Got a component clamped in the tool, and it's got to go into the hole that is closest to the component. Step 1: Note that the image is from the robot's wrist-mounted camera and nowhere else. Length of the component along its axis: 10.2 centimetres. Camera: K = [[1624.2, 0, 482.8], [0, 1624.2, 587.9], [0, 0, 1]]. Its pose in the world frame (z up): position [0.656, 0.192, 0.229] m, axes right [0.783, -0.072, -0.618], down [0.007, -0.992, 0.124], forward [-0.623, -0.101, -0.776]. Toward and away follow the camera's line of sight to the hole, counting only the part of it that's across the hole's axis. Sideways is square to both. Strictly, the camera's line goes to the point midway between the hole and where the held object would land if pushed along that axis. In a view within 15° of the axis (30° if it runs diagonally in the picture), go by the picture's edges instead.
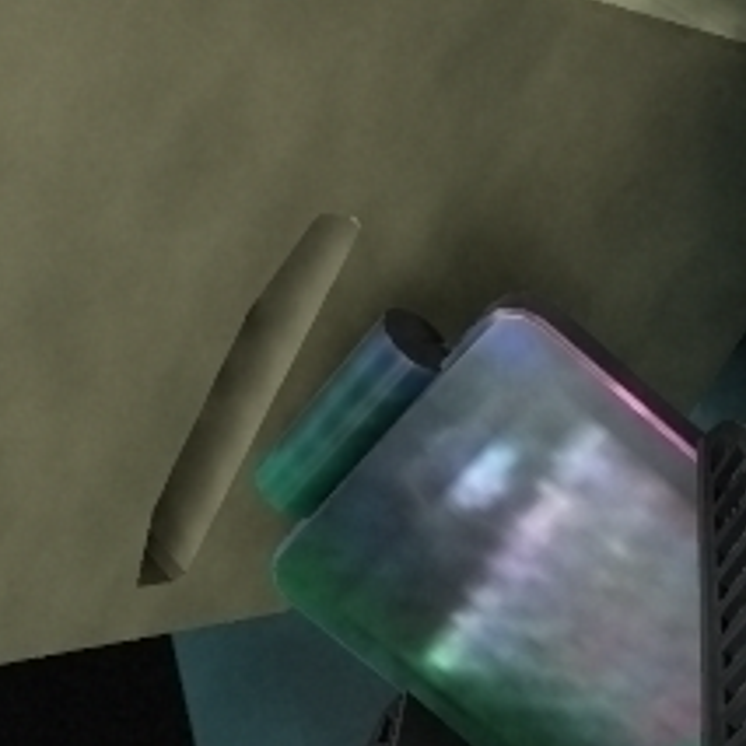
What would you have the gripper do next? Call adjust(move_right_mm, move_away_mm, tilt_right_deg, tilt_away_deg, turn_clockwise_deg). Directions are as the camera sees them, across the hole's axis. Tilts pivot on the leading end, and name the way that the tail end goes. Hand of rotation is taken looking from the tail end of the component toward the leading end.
adjust(-8.4, 0.6, -7, -33, 0)
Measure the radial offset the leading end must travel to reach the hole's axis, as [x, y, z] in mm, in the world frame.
[-4.9, -5.6, 4.1]
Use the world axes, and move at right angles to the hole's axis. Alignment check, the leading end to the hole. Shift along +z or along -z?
+z
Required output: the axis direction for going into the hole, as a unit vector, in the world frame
[-0.75, 0.66, 0.00]
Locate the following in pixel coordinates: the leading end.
(318, 391)
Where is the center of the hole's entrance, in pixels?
(233, 413)
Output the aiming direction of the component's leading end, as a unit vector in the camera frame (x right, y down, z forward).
[-0.76, -0.63, -0.17]
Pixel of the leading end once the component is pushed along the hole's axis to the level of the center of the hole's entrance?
(286, 358)
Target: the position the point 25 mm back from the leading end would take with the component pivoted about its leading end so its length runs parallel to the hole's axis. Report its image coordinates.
(463, 539)
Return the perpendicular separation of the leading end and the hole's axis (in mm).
8.5
